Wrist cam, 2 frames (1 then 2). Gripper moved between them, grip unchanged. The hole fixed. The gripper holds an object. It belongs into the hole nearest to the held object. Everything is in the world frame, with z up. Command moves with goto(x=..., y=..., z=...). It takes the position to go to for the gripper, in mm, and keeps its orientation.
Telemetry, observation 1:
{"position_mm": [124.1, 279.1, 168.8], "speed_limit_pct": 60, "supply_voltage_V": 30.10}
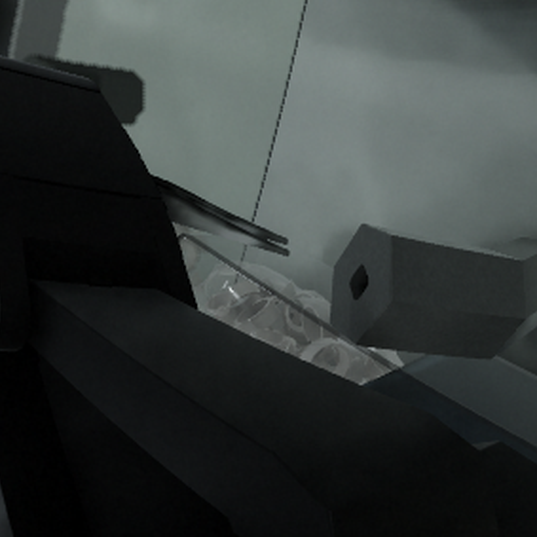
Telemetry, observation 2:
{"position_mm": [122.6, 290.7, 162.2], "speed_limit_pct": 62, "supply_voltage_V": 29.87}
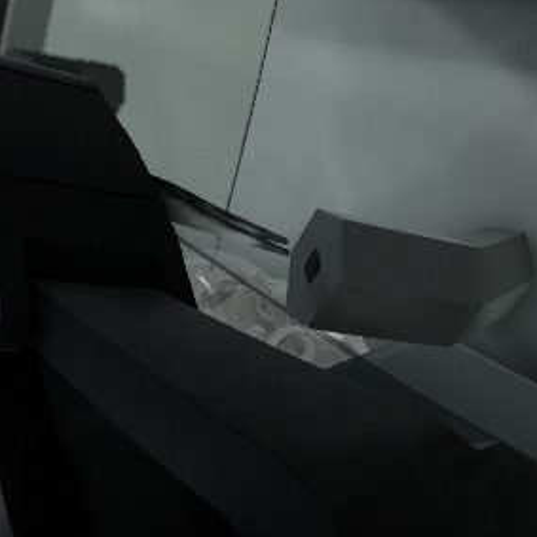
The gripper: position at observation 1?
[124.1, 279.1, 168.8]
